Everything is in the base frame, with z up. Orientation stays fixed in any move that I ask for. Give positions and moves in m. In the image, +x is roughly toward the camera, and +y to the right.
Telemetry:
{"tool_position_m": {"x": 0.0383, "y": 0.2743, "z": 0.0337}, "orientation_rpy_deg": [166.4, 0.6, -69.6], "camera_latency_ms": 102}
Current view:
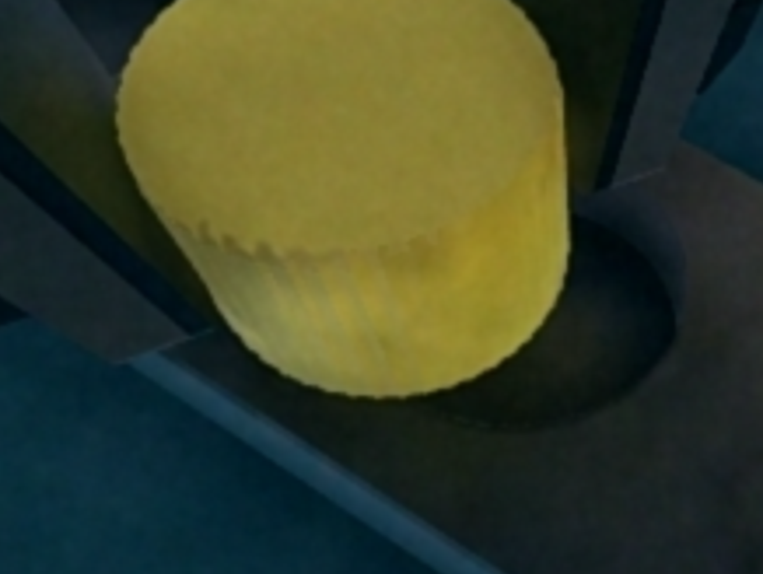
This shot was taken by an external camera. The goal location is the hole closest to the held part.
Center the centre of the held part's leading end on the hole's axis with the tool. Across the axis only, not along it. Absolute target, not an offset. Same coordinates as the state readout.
{"x": 0.0405, "y": 0.2845, "z": 0.0337}
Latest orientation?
[166.4, 0.6, -69.6]
